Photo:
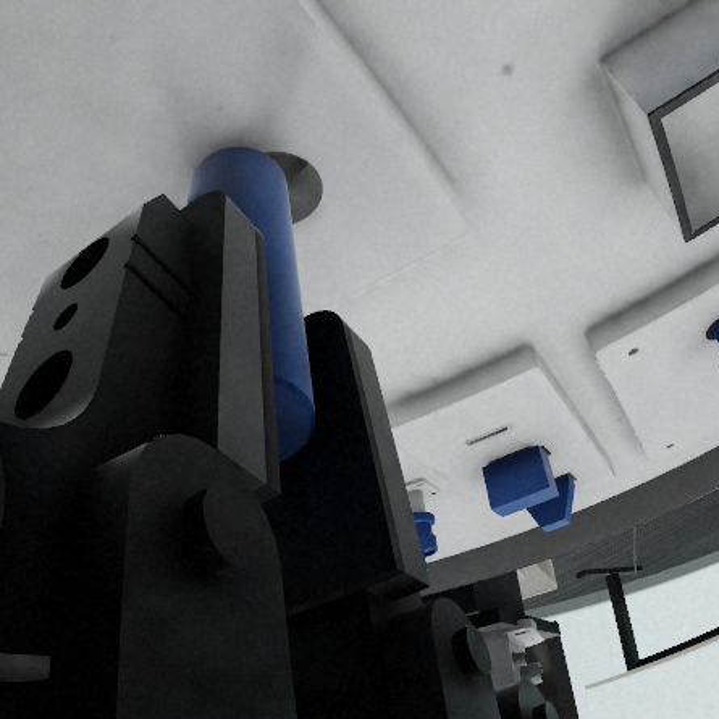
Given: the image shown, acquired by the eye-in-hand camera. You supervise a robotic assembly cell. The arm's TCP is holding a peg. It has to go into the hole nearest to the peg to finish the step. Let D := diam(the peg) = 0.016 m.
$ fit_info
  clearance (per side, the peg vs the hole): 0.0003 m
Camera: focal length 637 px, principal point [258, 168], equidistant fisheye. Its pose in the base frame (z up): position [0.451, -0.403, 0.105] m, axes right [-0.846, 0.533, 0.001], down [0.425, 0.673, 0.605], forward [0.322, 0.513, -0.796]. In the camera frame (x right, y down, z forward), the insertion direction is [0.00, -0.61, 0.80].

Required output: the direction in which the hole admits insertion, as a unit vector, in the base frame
[0.00, 0.00, -1.00]

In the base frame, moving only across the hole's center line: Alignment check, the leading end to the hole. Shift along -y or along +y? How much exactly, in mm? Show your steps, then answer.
Move right ≈ 5.9 mm, along [-0.84, 0.54, 0.00]
Move farther from the camera ≈ 4.1 mm, along [0.54, 0.84, 0.00]
y: 5.9 × 0.54 + 4.1 × 0.84 = 6.6 mm
Final answer: 6.6 mm +y

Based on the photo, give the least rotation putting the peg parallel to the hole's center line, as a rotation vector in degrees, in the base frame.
[-8, 7, 0]

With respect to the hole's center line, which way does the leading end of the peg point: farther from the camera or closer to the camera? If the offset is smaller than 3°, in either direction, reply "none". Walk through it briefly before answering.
If it were straight, the peg would be seen about 39° from end-on
It's seen about 29° from end-on
Its back end leans 39 - 29 = 10° closer to the camera, so its leading end points farther from the camera
Final answer: farther

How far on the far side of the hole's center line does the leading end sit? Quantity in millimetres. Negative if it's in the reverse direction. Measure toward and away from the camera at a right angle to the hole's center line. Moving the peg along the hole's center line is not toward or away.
-4.1

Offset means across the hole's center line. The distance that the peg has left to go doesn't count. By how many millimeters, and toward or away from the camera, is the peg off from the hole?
4.1 mm toward the camera.
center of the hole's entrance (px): [273, 191]
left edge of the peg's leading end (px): [189, 189]
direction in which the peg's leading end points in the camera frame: [-0.02, -0.45, 0.89]
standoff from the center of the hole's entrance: 4.4 mm
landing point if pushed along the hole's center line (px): [239, 173]
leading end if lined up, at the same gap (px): [274, 208]
